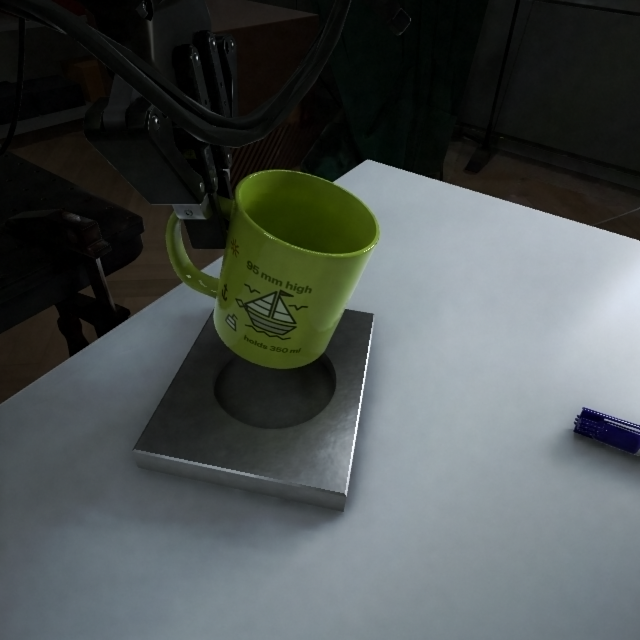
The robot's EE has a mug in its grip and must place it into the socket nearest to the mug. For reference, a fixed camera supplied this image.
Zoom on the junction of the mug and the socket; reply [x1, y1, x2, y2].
[70, 140, 440, 510]
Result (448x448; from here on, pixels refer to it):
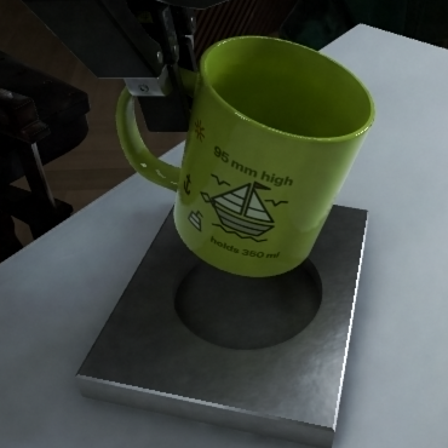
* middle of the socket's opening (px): [248, 286]
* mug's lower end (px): [246, 221]
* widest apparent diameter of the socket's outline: 150 px
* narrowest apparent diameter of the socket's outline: 114 px
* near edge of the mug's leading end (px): [245, 277]
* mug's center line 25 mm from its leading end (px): [255, 190]
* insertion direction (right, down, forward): [-0.06, 0.74, 0.67]
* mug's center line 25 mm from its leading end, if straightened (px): [245, 187]
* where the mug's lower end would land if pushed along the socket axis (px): [246, 250]
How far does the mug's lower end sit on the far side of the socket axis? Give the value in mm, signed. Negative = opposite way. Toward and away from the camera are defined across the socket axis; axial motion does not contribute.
30
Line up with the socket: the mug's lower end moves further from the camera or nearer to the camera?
nearer
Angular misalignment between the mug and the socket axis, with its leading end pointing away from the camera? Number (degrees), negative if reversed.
3
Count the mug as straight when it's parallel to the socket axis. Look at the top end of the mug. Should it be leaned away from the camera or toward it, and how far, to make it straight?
Away from the camera, 3 degrees
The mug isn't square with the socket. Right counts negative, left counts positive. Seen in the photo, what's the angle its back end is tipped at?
-13°
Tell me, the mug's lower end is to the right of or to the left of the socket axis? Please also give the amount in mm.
left, 1 mm
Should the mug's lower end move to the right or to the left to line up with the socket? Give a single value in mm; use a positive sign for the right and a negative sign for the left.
1
